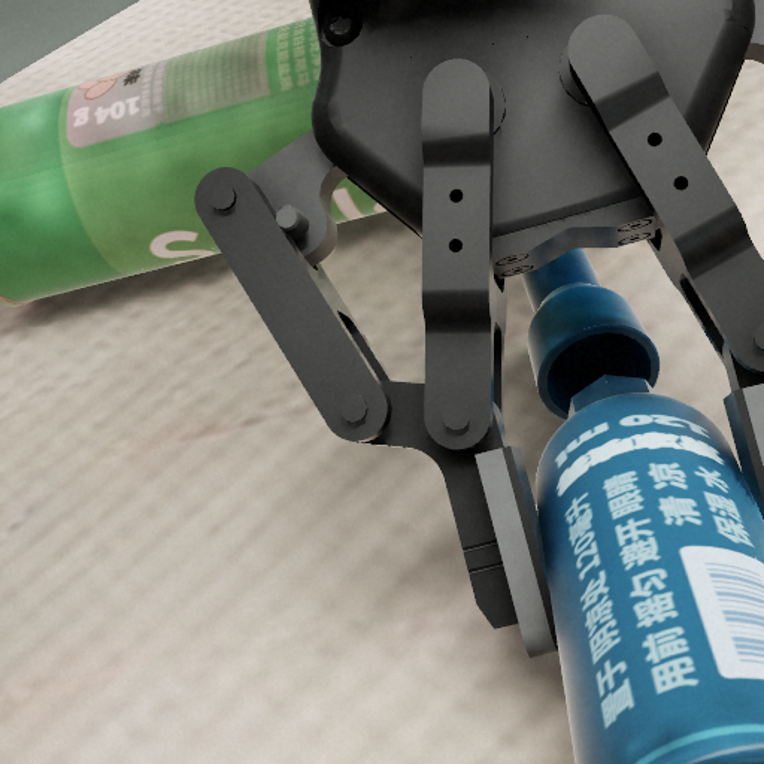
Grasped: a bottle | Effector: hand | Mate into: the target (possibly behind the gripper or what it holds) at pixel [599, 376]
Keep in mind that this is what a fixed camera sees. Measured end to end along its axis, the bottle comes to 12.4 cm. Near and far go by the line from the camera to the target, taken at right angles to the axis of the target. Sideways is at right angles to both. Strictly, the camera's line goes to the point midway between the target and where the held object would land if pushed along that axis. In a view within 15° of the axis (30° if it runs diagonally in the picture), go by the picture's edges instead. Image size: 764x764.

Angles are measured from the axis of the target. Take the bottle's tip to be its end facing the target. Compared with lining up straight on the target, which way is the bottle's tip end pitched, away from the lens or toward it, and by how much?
Away from the lens, 14°

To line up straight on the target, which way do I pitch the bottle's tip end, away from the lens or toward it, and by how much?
Toward the lens, 14°

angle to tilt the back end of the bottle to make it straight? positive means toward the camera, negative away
-14°

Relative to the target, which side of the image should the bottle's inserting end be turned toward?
Left

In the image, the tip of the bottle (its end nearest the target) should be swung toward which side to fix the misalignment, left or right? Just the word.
left

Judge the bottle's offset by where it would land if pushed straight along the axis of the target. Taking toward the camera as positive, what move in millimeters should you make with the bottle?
2 mm
